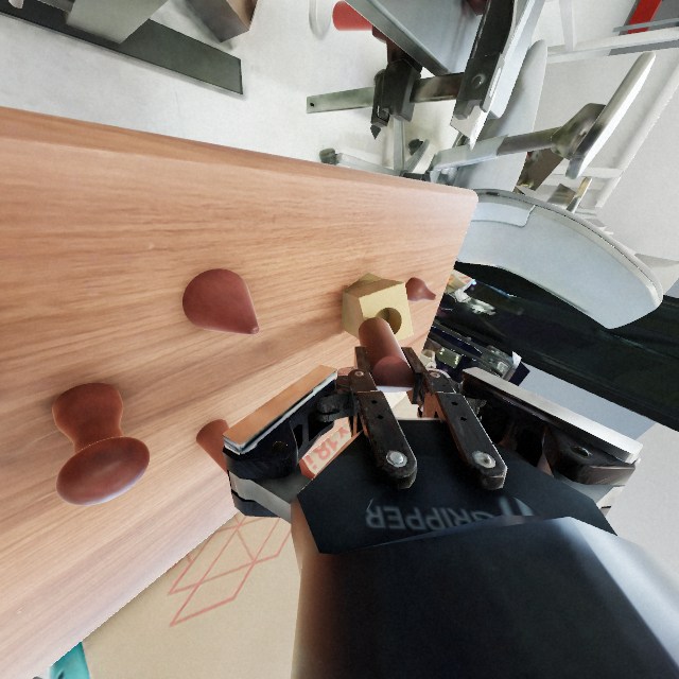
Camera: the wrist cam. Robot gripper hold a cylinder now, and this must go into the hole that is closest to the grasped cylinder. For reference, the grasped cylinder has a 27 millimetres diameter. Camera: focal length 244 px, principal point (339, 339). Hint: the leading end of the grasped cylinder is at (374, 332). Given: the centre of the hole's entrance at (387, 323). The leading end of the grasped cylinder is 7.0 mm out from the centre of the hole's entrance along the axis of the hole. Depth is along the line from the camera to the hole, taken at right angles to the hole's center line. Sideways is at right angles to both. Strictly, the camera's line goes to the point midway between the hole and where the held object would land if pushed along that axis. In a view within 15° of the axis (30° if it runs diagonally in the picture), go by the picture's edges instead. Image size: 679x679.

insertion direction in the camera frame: [-0.27, -0.30, 0.91]
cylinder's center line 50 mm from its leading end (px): (384, 363)
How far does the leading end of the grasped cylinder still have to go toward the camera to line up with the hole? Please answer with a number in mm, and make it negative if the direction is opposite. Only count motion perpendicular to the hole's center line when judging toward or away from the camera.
-10.0
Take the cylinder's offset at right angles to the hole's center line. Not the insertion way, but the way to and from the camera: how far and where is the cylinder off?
10.0 mm too close to the camera
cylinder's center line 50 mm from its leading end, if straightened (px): (405, 353)
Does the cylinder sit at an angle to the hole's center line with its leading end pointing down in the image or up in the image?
up
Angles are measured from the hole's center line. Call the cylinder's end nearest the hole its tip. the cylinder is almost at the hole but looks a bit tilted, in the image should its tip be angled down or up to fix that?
its tip should be angled down.
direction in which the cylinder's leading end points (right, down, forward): [0.00, -0.43, 0.90]
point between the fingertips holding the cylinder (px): (381, 359)
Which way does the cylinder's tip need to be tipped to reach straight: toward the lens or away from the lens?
Toward the lens, by 9°.
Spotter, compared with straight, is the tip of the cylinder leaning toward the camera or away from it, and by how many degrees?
Away from the camera, 9°
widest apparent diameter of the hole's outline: 32 px
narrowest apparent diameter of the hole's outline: 28 px
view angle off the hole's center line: 30°
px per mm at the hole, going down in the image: 1.2
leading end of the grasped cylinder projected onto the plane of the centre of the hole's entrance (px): (371, 330)
